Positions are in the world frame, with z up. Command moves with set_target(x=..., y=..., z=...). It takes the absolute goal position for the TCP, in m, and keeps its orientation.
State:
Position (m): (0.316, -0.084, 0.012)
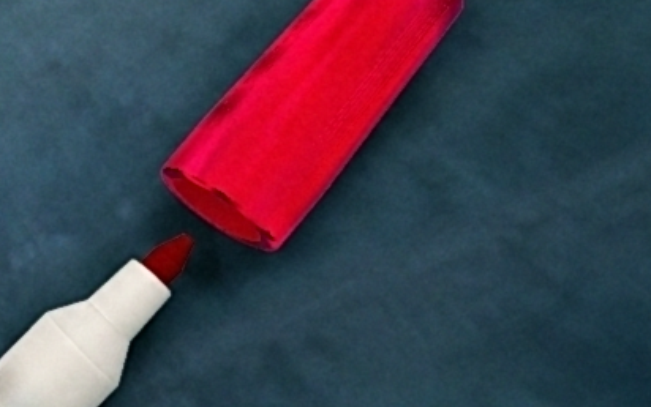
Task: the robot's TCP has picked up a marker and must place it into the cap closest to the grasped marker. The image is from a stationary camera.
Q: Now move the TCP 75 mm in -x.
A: set_target(x=0.241, y=-0.084, z=0.012)
